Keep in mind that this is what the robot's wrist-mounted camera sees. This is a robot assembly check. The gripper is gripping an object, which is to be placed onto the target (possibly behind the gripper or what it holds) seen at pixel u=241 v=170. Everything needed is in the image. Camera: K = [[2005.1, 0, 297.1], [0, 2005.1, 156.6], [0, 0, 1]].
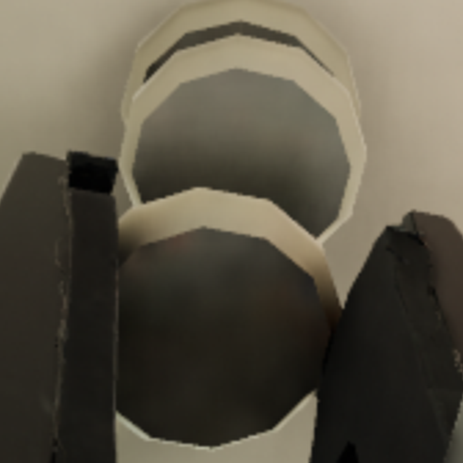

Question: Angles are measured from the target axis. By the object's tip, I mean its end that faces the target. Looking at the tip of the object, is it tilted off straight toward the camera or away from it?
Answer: Away

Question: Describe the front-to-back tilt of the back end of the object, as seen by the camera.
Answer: Leaning toward the camera

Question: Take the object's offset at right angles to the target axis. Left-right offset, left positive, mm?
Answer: 1.3 mm

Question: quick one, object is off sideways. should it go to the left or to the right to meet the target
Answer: to the right

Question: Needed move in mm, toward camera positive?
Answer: 3.7 mm

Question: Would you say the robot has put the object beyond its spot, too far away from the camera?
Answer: Yes

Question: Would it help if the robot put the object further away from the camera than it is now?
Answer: No

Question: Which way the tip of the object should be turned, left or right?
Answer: It should be turned to the right.

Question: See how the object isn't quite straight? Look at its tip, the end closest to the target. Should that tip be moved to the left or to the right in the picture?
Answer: Right
